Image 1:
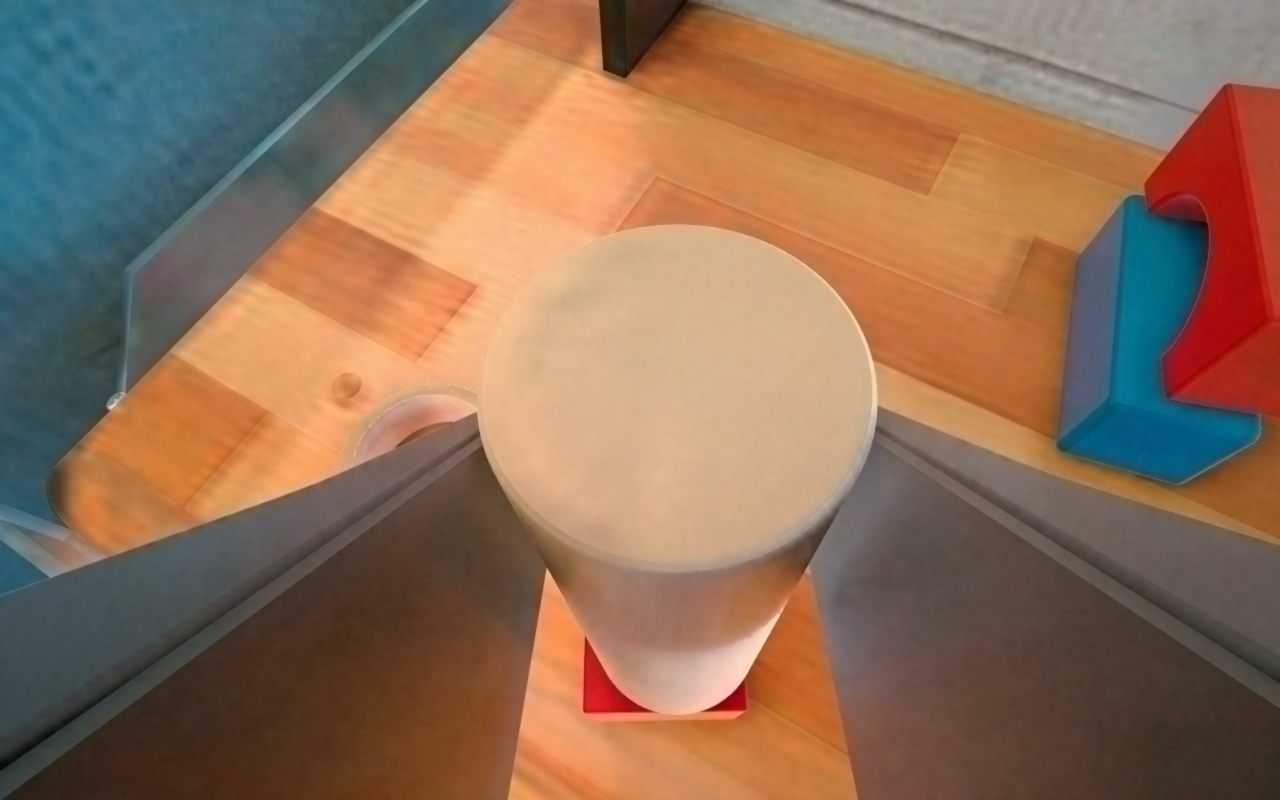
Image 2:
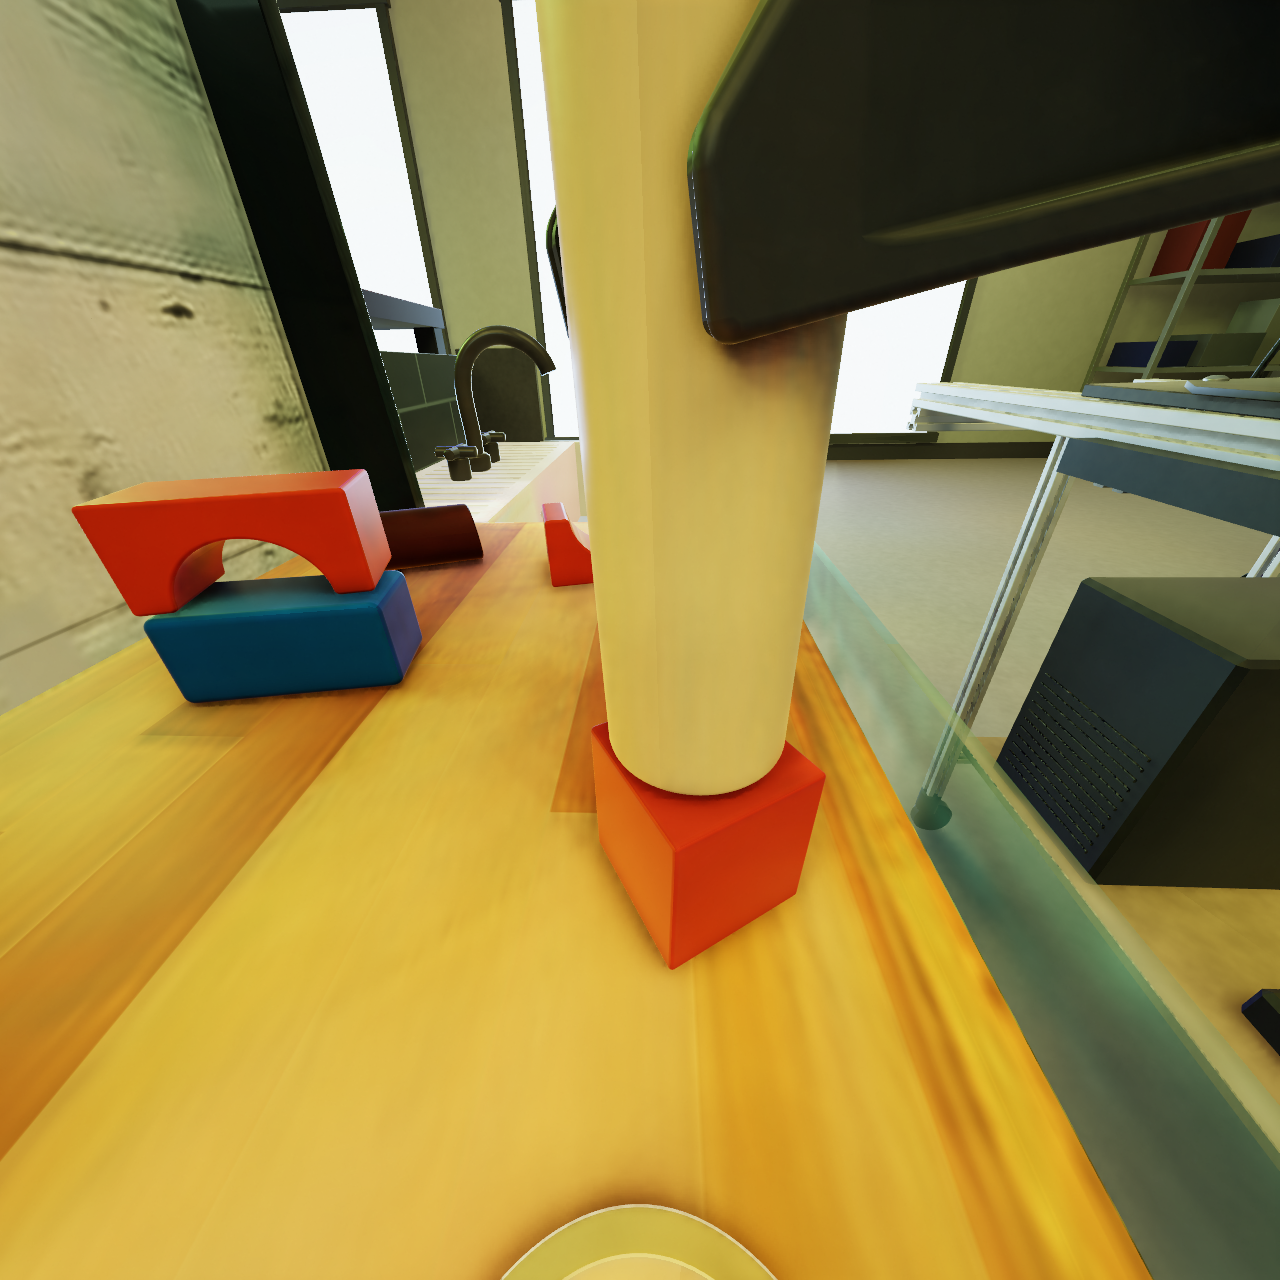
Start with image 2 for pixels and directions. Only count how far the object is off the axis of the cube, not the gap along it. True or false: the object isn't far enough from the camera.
False
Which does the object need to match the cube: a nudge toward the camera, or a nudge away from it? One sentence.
It needs a nudge toward the camera.
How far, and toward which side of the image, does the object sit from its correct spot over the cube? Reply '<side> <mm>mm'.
left 1.1mm
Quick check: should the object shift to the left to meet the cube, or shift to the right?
It should shift to the right.
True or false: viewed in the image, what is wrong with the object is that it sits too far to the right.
False
